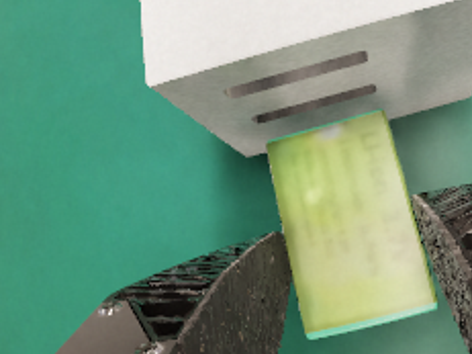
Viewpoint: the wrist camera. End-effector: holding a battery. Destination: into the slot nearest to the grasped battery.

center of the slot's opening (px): (313, 104)
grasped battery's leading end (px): (325, 126)
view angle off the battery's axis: 69°
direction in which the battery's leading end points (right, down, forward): [-0.22, -0.88, 0.43]
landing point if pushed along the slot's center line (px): (319, 103)
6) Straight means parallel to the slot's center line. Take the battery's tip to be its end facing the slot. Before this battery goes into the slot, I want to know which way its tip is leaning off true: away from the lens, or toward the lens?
Away from the lens
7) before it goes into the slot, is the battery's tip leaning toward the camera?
no
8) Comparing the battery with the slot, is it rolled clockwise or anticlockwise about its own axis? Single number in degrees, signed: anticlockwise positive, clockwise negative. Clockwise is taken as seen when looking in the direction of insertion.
0
